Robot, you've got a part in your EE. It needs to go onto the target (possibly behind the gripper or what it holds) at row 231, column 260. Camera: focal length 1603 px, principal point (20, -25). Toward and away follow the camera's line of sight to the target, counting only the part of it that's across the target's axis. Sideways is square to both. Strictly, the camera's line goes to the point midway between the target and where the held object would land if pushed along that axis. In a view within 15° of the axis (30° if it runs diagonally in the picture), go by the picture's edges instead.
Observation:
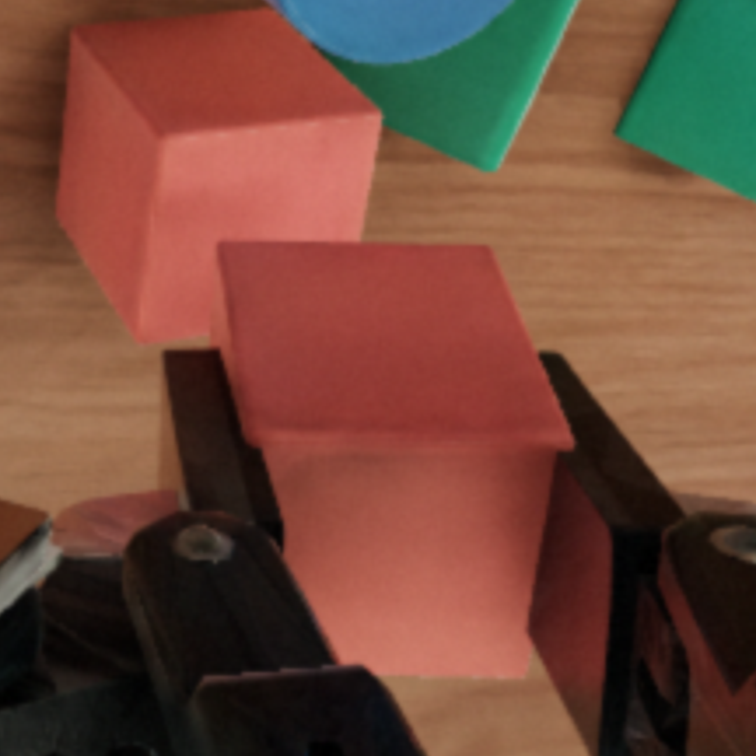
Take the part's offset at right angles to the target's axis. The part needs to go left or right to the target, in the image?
Right
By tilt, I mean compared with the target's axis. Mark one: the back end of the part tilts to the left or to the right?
left
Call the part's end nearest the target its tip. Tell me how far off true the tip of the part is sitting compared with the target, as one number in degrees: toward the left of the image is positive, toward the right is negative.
-16°
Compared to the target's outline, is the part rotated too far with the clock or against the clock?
against
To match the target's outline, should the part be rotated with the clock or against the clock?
with
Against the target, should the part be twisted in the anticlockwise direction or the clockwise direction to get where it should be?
clockwise
